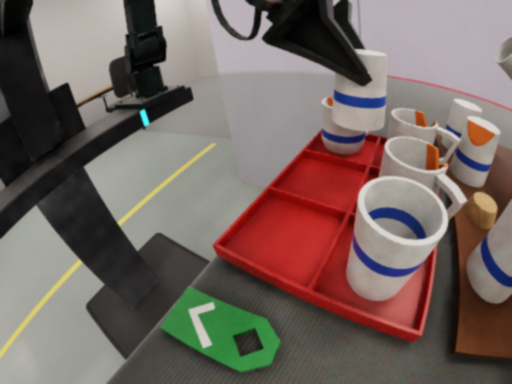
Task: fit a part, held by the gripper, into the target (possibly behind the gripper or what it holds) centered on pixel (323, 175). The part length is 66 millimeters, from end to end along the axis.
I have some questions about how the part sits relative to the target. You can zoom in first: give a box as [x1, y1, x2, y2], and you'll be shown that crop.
[190, 30, 460, 300]
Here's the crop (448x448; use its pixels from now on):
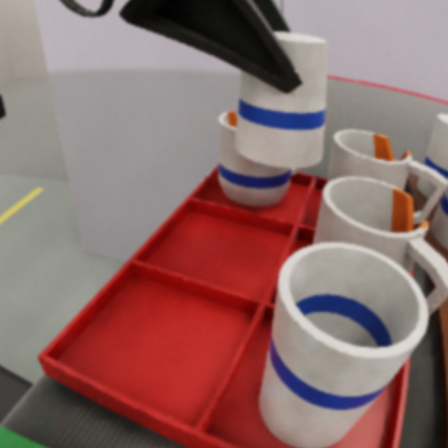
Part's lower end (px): (278, 149)
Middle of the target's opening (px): (220, 240)
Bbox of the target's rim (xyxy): [134, 199, 294, 299]
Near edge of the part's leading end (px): (280, 167)
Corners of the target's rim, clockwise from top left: (189, 199), (294, 224), (262, 299), (134, 259)
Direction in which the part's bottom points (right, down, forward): [0.12, 0.77, 0.63]
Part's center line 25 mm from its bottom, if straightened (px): (281, 108)
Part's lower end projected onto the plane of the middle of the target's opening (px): (271, 221)
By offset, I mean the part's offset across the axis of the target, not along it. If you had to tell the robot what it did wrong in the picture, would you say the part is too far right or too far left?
I'd say it's too far right.
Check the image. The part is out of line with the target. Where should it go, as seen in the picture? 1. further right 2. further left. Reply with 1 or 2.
2
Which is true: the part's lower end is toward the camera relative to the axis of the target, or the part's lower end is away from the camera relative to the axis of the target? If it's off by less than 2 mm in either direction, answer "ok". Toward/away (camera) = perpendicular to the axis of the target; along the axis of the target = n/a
Away
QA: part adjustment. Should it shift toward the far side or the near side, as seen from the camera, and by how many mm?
Near side, 27.2 mm
